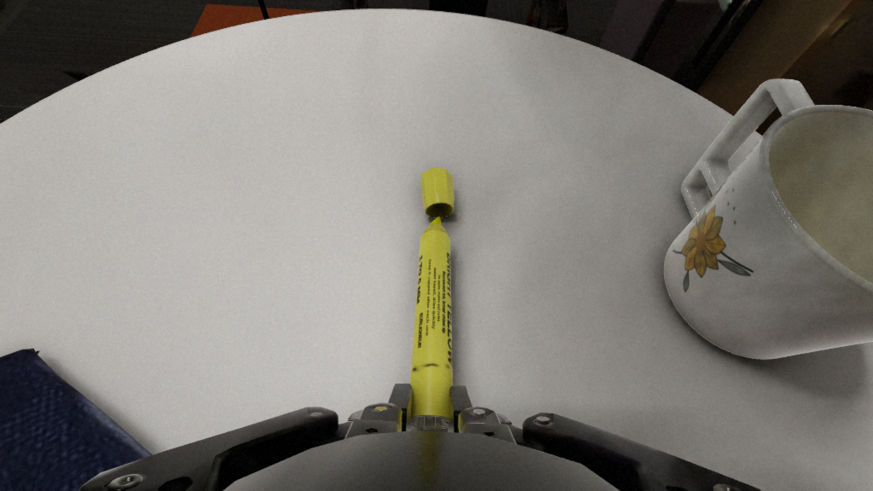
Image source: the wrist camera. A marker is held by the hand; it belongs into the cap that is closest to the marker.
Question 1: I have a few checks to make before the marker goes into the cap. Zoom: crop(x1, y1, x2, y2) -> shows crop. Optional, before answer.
crop(390, 180, 490, 280)
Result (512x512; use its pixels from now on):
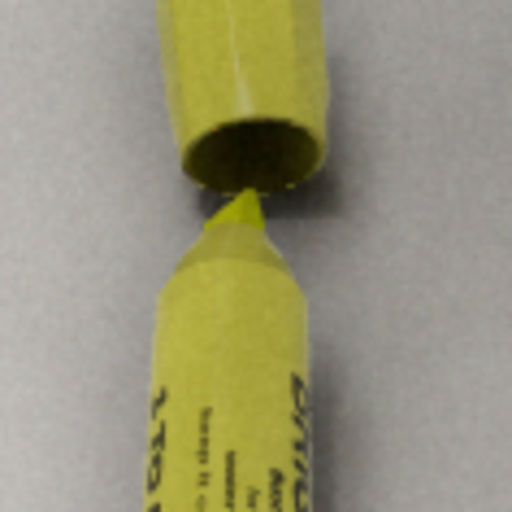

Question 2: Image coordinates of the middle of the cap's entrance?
(253, 158)

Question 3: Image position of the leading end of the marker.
(239, 195)

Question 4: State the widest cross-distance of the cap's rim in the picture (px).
133 px

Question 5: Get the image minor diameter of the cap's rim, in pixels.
73 px

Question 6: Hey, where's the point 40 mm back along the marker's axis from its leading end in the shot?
(231, 498)

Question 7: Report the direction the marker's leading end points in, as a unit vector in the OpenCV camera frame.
[0.02, -0.77, 0.64]

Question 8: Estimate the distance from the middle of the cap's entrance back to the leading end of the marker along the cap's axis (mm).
4.5 mm

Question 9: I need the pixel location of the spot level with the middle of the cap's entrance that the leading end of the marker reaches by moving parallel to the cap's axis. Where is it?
(235, 160)

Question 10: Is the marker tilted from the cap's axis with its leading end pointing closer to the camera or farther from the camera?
Farther

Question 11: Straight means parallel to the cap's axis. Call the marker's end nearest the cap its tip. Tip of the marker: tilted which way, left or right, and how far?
5° to the right

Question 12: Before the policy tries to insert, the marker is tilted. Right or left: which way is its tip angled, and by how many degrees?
Right, 5 degrees

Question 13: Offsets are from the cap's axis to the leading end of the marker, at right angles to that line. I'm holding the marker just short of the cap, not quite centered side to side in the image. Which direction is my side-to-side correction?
Rightward.

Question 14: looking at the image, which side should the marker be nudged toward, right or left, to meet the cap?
right
